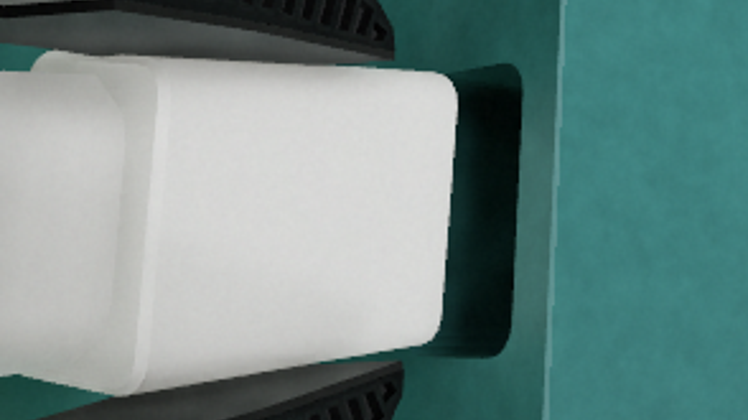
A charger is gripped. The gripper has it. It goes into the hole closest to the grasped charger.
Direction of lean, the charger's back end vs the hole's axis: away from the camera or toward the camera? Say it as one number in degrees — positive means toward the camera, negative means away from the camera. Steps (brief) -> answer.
If it were straight, the charger would be seen about 59° from end-on
It's seen about 42° from end-on
Its back end leans 59 - 42 = 17° toward the camera, so its leading end points away from the camera
Answer: 17
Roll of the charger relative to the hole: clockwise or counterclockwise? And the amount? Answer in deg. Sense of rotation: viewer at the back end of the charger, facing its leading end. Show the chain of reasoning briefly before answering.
Across its leading end, its midline runs from (377, 336) to (398, 69)
Matched to the hole, that would run from (391, 337) to (384, 70)
So it's rolled about 8° clockwise
Answer: 8° clockwise
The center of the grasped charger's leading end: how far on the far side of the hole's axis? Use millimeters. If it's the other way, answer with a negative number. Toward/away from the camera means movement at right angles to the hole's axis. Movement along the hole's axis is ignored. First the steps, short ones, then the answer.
Leading end at (387, 202), hole at (461, 210)
Gap along the axis ≈ 5.6 mm
Pushed straight in, it lands at (421, 205)
Its miss has a component of 41.2 px away from the camera
Scale that way ≈ 3.75 px/mm
Offset = 41.2 / 3.75 = 11.0 mm
Answer: 11.0
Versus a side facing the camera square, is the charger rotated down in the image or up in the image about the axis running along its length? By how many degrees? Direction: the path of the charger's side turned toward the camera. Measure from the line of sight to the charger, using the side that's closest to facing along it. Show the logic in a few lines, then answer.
Across its leading end, its midline runs from (377, 336) to (398, 69)
Square to the camera, that would run from (390, 337) to (385, 70)
So it's rolled about 7° down in the image
Answer: 7° down
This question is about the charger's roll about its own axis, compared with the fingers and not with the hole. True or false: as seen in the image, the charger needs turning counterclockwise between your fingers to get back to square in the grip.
True
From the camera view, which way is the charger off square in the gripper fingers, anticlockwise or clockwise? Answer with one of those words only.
clockwise
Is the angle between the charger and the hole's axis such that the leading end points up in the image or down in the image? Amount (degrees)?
5° up
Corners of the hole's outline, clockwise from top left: (418, 79), (524, 58), (510, 359), (401, 356)
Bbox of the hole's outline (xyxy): [401, 58, 524, 359]
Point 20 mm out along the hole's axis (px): (335, 201)
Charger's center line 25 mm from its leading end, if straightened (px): (224, 190)
